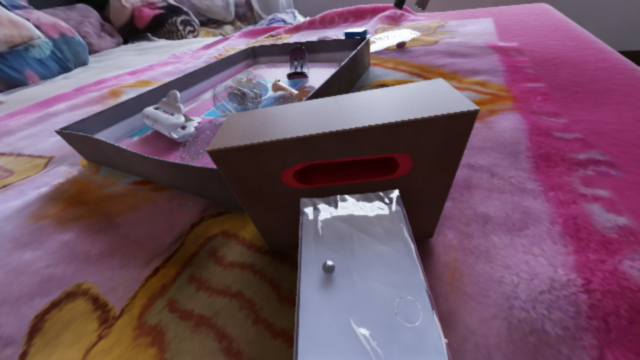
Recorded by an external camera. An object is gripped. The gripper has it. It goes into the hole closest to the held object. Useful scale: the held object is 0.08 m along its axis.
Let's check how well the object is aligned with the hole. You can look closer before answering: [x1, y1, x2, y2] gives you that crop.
[180, 50, 490, 360]
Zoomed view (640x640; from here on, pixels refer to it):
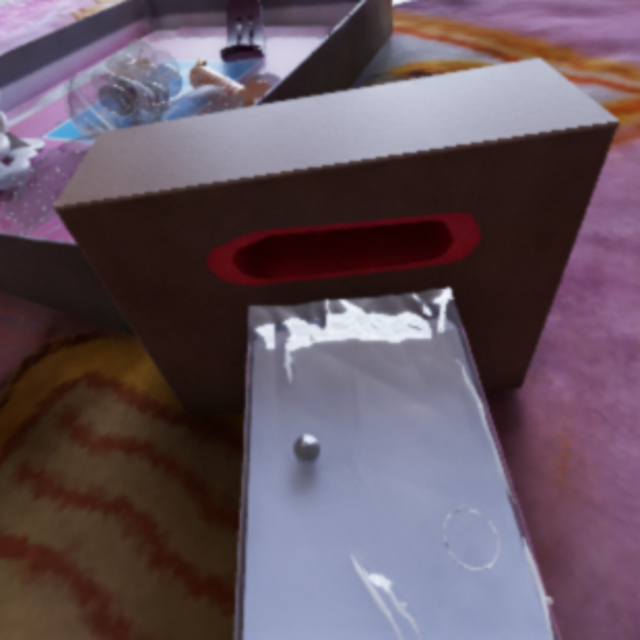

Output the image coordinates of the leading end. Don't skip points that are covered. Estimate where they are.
(347, 297)

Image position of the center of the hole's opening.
(340, 250)

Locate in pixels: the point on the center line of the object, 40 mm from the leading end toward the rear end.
(377, 543)

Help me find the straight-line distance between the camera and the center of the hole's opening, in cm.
8.4 cm

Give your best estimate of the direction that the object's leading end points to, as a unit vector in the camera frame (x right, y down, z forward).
[-0.01, -0.77, 0.64]

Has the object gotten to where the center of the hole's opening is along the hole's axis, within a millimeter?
no

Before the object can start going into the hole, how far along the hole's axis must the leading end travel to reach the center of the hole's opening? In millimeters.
6 mm

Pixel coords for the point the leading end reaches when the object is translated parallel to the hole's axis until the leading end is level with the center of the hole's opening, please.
(344, 277)

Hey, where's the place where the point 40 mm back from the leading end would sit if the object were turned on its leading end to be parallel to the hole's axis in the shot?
(384, 534)

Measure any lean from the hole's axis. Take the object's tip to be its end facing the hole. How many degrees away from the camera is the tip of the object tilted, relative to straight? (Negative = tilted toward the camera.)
-7°

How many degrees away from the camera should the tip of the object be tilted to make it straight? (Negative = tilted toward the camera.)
7°

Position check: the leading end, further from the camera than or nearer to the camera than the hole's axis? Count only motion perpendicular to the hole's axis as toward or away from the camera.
further

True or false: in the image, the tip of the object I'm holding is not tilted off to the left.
True

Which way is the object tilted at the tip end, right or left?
Right
